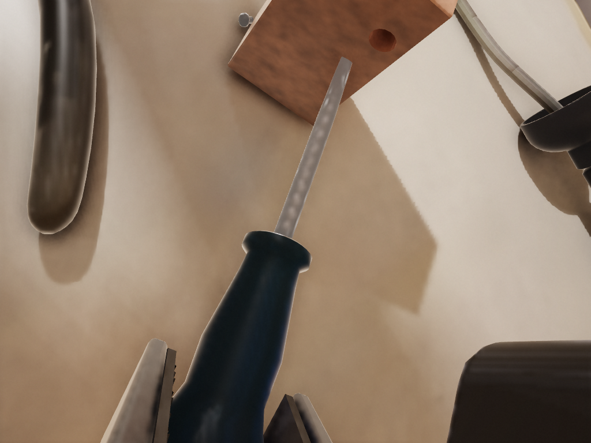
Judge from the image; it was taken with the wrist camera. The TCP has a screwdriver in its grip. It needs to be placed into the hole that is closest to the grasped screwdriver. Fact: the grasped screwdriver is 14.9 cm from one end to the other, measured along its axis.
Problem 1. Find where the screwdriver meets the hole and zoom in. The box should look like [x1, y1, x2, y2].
[300, 10, 450, 160]
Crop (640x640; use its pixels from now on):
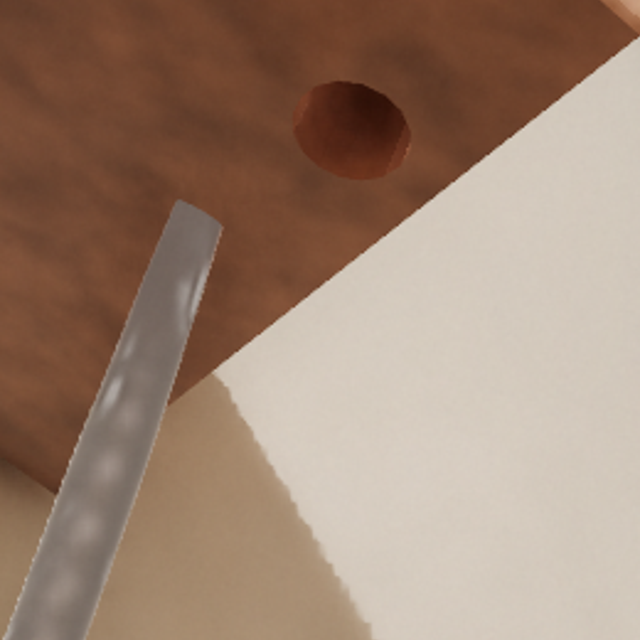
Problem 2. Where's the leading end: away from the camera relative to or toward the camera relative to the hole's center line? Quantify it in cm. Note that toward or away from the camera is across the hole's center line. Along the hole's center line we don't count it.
Away, 0.39 cm
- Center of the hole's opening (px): (350, 131)
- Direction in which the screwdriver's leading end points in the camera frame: [0.31, -0.87, 0.39]
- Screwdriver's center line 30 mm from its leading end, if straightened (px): (59, 528)
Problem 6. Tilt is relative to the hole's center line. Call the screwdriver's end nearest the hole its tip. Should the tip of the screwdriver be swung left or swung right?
It should be swung right.
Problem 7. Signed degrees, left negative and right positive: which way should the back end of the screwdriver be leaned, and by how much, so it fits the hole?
-3°
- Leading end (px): (199, 213)
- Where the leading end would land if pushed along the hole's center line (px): (238, 127)
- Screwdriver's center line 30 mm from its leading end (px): (80, 539)
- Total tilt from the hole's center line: 3°
